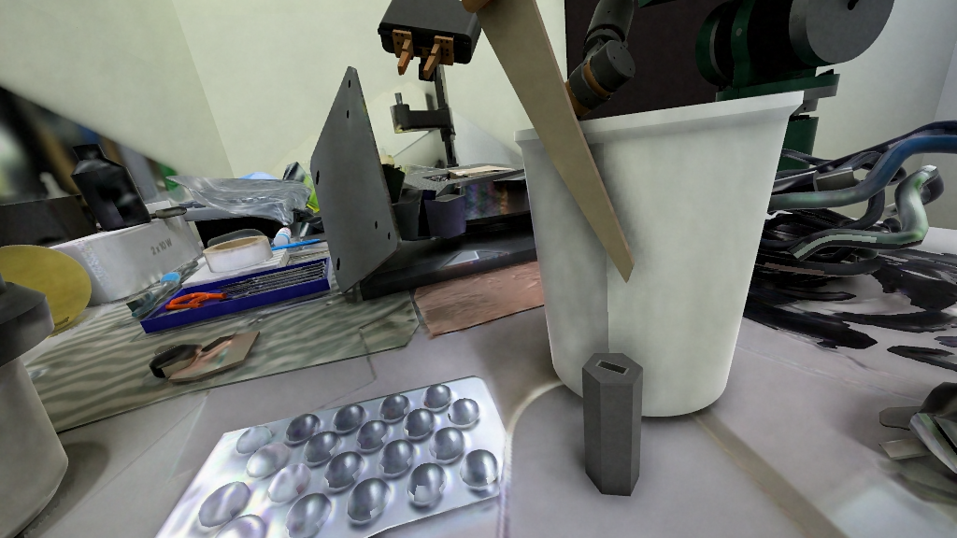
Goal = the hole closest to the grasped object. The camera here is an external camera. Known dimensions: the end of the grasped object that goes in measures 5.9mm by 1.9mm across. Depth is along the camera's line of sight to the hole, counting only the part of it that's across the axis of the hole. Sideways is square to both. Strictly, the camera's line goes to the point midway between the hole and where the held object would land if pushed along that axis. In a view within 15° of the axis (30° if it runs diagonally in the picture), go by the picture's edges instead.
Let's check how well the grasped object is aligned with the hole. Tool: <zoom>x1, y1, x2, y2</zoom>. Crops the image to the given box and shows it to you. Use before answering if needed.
<zoom>530, 170, 790, 430</zoom>
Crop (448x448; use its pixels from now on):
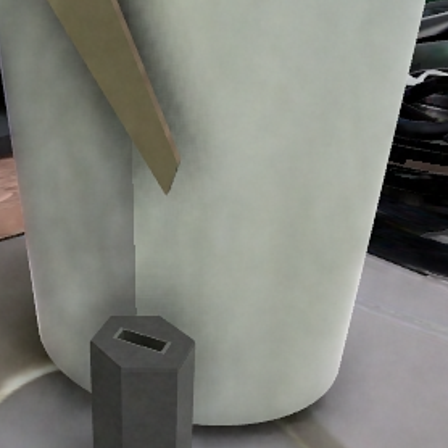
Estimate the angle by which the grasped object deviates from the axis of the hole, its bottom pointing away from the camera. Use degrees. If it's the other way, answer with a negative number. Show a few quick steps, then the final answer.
If it were straight, the grasped object would be seen about 67° from end-on
It's seen about 74° from end-on
Its top leans 74 - 67 = 7° farther from the camera, so its bottom points closer to the camera
Final answer: -7
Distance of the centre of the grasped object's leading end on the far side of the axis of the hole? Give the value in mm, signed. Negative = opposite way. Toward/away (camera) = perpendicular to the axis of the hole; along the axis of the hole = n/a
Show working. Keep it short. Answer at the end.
Bottom at (171, 192), hole at (141, 340)
Gap along the axis ≈ 21.5 mm
Pushed straight in, it lands at (169, 317)
Its miss has a component of 25.0 px farther from the camera
Scale that way ≈ 3.78 px/mm
Offset = 25.0 / 3.78 = 6.6 mm
Final answer: +6.6
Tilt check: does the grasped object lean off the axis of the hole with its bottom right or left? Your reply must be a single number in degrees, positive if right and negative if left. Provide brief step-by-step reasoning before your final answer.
Bottom at (171, 192)
20 mm back along its center line: (116, 67)
If it were straight, that would be at (173, 56)
The difference has a component of 57.4 px left
At about 7.68 px/mm, that's 57.4 / 7.68 = 7.5 mm
Its top leans asin(7.5 / 20) = 22° that way, so its bottom points right
Final answer: +22
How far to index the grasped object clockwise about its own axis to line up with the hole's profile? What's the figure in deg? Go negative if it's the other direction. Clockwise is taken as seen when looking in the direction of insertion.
+4
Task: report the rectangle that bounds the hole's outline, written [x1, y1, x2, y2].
[116, 329, 167, 351]
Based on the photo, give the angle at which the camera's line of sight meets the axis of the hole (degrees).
54°
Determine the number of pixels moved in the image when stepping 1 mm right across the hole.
7.1
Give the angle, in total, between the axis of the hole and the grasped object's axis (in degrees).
23°
